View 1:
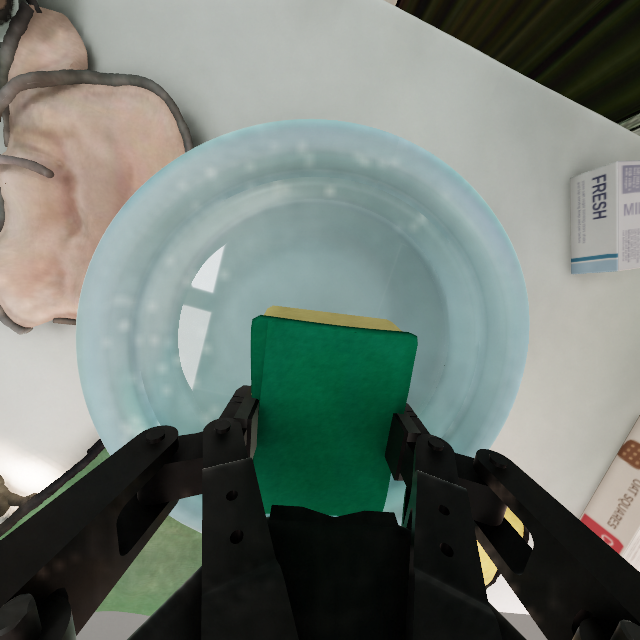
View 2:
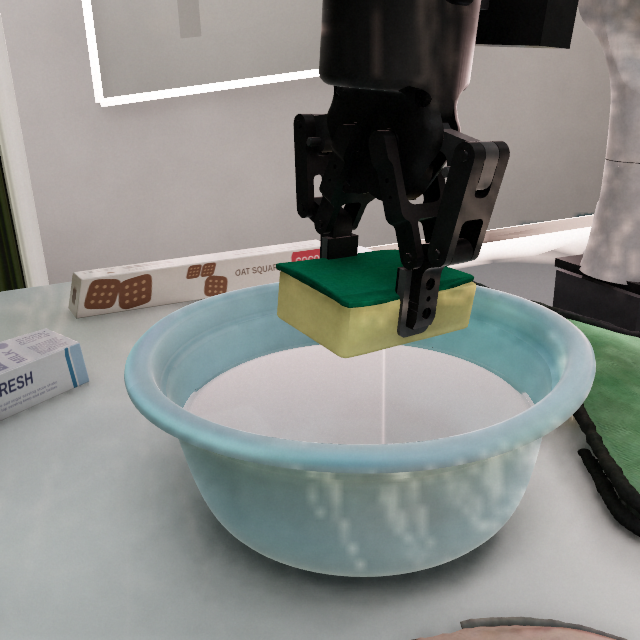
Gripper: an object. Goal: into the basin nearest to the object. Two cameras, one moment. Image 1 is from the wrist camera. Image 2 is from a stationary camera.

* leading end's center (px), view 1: (321,394)
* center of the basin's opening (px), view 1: (320,360)
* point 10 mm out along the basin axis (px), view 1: (322,366)
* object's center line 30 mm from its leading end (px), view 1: (322,432)
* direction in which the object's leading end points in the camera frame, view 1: [-0.01, -0.26, 0.97]
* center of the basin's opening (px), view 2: (356,366)
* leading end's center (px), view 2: (371,322)
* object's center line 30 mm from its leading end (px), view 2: (378,273)
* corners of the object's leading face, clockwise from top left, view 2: (271,316), (393,293), (469,328), (343,360)
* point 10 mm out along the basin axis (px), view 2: (356,350)
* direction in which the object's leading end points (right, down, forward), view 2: [-0.09, 0.93, 0.37]
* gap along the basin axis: 25 mm
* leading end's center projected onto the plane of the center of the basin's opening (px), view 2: (371,362)
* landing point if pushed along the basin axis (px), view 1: (317,375)
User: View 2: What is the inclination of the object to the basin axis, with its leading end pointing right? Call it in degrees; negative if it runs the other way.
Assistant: -6.7
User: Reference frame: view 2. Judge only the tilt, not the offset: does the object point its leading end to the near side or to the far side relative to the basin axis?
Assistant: far side
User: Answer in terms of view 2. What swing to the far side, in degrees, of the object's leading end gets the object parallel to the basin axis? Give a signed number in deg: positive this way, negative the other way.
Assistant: -1.5
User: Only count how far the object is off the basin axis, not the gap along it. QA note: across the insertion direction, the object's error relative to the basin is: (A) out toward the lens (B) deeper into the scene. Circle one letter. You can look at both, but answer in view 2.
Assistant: B
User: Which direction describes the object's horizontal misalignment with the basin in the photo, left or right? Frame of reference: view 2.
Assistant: Right
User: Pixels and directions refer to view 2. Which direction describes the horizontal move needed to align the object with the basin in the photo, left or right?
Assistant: Left
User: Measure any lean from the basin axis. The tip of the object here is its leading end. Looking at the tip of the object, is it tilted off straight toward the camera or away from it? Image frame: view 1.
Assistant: Toward
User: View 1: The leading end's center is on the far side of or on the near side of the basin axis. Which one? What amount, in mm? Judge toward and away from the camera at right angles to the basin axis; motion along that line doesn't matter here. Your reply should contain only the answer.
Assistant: far side, 10 mm
